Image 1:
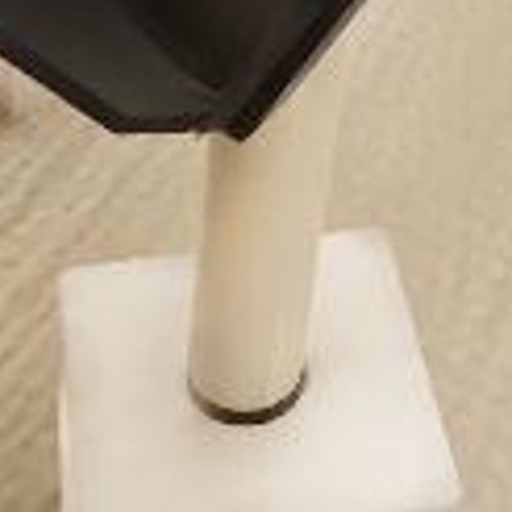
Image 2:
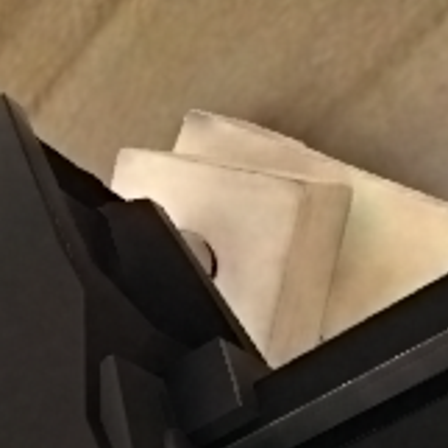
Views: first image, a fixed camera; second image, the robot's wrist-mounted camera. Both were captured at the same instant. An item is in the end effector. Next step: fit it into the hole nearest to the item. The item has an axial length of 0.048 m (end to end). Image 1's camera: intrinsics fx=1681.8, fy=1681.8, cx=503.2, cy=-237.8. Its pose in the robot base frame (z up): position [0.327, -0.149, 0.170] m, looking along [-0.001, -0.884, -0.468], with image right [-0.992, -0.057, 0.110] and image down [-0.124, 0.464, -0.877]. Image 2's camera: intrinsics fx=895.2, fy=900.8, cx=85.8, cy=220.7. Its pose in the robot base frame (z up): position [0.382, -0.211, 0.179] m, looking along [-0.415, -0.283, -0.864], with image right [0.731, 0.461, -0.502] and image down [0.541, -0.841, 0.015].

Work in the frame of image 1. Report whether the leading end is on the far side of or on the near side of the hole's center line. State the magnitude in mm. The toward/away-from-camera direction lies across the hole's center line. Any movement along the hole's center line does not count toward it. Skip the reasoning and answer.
0 mm

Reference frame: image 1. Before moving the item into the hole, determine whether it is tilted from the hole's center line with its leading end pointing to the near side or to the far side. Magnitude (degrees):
far side, 3 deg

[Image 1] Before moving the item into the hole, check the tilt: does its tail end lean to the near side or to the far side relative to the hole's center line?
near side
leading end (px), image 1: [244, 365]
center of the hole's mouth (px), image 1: [246, 375]
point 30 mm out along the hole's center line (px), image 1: [262, 86]
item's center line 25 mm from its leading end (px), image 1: [270, 138]
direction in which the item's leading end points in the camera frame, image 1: [-0.16, 0.85, 0.51]
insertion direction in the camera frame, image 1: [-0.11, 0.88, 0.47]
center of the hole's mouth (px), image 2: [185, 265]
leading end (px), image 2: [182, 264]
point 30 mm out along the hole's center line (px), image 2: [79, 280]
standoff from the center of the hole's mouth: 2 mm
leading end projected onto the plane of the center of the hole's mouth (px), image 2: [187, 263]
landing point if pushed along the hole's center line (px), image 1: [243, 379]
